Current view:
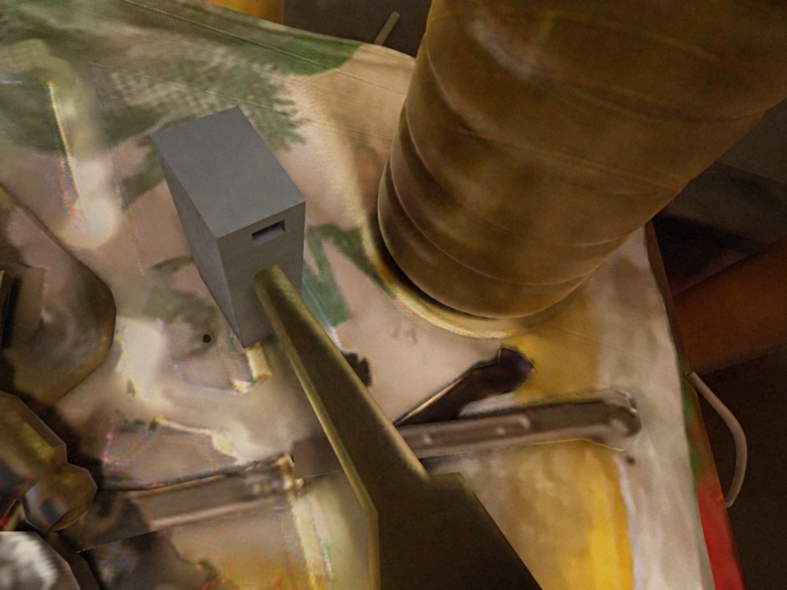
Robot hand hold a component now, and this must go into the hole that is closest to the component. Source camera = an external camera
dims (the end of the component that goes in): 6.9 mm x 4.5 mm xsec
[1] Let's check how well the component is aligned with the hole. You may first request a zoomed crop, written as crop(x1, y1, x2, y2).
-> crop(140, 150, 410, 420)
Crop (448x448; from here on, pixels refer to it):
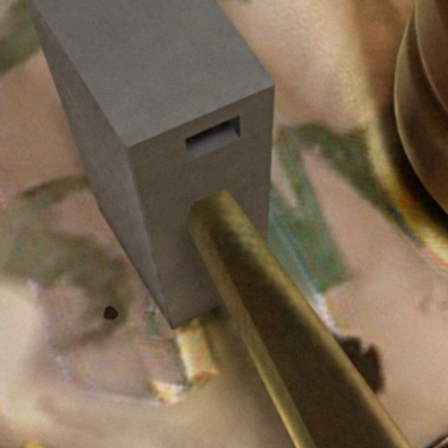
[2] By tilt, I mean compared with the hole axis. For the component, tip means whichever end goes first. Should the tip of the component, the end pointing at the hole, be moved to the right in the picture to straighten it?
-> No
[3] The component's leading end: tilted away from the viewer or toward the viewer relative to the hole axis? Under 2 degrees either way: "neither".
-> neither
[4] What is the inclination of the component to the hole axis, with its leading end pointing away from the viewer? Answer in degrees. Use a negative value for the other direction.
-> -1
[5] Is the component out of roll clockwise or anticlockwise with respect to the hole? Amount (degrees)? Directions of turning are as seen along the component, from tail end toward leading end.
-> Clockwise, 16 degrees
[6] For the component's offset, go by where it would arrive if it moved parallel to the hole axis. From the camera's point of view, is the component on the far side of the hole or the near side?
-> The near side
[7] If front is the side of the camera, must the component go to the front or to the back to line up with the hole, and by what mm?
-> To the back, 8 mm.
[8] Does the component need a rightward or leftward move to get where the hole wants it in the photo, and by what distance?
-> Rightward, 5 mm
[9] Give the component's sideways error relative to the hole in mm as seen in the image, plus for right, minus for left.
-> -5 mm
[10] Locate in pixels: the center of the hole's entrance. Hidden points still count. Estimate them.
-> (213, 138)
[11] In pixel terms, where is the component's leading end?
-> (205, 205)
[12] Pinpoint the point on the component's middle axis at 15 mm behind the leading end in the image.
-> (267, 306)
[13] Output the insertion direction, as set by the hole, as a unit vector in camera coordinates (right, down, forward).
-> [-0.57, -0.78, 0.26]
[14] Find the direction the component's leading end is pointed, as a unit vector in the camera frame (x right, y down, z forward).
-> [-0.55, -0.79, 0.26]
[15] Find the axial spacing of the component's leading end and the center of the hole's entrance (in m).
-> 0.011 m
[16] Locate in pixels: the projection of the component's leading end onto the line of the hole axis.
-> (257, 203)
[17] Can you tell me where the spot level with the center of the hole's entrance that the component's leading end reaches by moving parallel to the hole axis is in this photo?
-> (159, 134)
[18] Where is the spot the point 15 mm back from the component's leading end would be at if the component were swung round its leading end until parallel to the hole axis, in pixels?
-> (270, 304)
